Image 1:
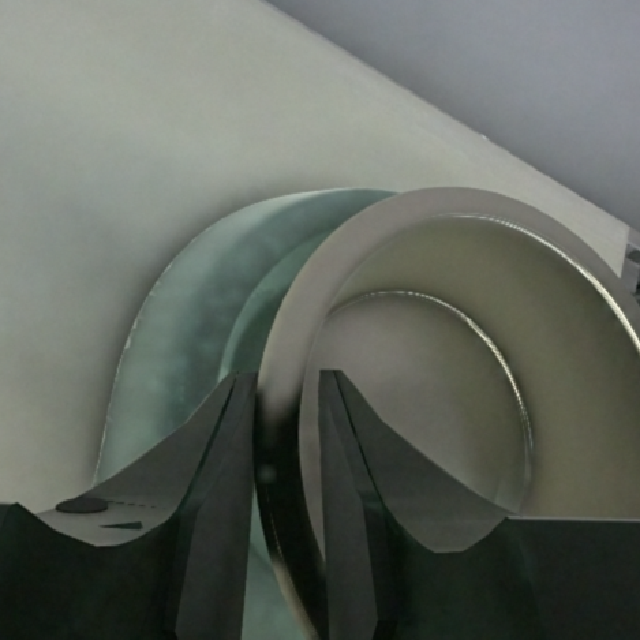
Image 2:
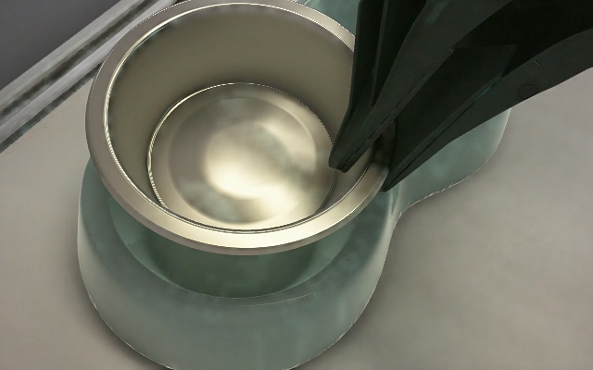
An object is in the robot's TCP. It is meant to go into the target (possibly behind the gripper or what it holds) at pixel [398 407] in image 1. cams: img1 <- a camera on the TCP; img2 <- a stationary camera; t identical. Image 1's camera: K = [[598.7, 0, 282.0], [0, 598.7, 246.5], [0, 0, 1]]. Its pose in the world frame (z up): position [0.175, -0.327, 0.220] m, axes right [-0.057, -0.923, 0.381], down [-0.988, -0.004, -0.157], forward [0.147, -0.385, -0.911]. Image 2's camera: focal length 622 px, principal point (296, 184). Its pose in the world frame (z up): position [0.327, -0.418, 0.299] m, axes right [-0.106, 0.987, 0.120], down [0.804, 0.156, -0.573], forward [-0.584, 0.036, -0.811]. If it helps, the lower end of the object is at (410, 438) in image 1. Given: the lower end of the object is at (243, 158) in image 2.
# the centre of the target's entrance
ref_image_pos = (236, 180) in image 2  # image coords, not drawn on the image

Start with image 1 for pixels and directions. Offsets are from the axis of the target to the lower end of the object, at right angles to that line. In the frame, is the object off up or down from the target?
down
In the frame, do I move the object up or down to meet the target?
up
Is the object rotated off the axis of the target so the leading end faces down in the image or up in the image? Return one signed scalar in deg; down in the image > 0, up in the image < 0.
7
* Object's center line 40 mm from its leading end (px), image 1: (501, 437)
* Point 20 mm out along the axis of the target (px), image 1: (436, 412)
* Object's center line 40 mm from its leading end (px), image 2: (245, 111)
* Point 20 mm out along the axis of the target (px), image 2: (238, 155)
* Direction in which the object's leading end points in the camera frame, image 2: [-0.10, 0.47, 0.88]
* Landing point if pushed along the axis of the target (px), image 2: (242, 167)
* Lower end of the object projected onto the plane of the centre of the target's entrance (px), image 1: (396, 434)
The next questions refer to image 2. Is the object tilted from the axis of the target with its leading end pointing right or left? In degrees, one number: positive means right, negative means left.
1
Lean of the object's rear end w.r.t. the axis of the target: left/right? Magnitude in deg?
Left, 1°
